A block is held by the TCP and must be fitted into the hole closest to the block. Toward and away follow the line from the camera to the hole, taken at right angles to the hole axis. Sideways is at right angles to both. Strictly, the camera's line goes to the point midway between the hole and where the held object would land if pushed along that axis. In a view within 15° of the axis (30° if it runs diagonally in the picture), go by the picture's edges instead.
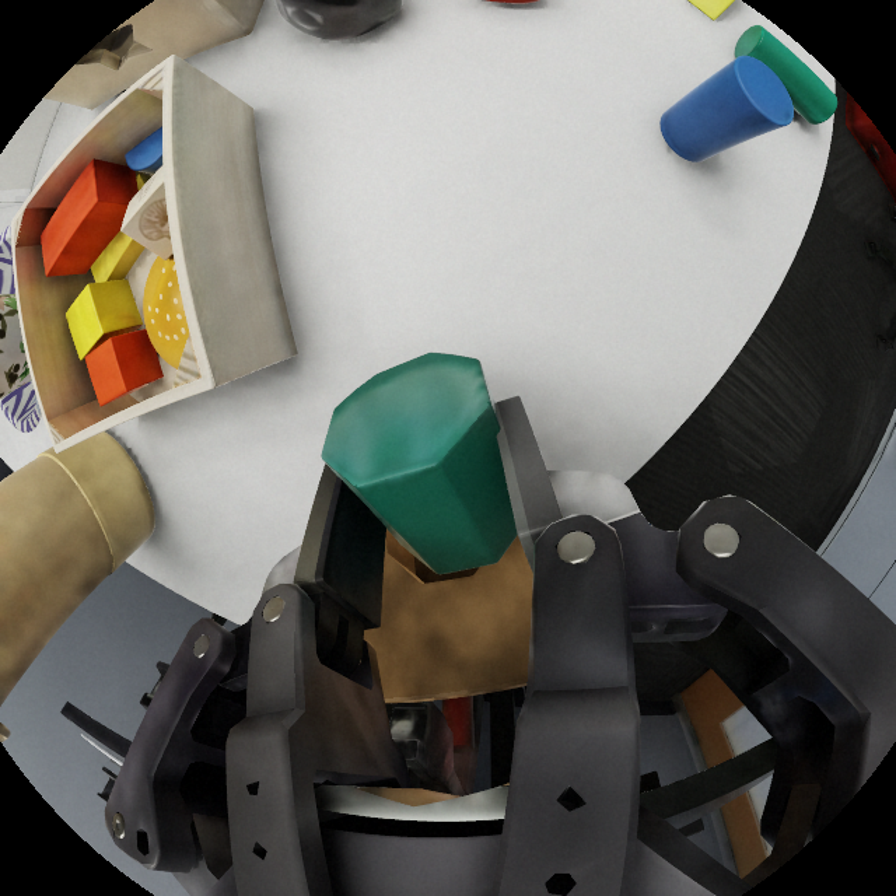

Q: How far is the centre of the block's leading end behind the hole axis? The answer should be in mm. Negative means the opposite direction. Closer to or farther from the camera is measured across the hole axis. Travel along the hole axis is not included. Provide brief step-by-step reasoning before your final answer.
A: Leading end at (459, 512), hole at (438, 523)
Gap along the axis ≈ 11.9 mm
Pushed straight in, it lands at (470, 529)
Its miss has a component of 23.7 px toward the viewer
Scale that way ≈ 2.71 px/mm
Offset = 23.7 / 2.71 = 8.7 mm
=> -8.7

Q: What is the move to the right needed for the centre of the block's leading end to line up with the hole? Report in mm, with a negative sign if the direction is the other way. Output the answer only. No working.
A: -7.2

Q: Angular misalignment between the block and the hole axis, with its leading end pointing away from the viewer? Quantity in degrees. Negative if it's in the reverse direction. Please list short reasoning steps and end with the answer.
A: Leading end at (459, 512)
30 mm back along its center line: (415, 441)
If it were straight, that would be at (420, 452)
The difference has a component of 12.3 px away from the viewer
At about 3.23 px/mm, that's 12.3 / 3.23 = 3.8 mm
Its rear end leans asin(3.8 / 30) = 7° that way, so its leading end points toward the viewer
=> -7

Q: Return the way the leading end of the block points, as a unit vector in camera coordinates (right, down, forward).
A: [0.35, 0.66, 0.66]

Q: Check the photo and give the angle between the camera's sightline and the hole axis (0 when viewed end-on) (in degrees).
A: 32°

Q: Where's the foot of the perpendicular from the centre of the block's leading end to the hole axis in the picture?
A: (424, 506)

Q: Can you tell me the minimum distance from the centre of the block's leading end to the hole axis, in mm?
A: 11.3 mm
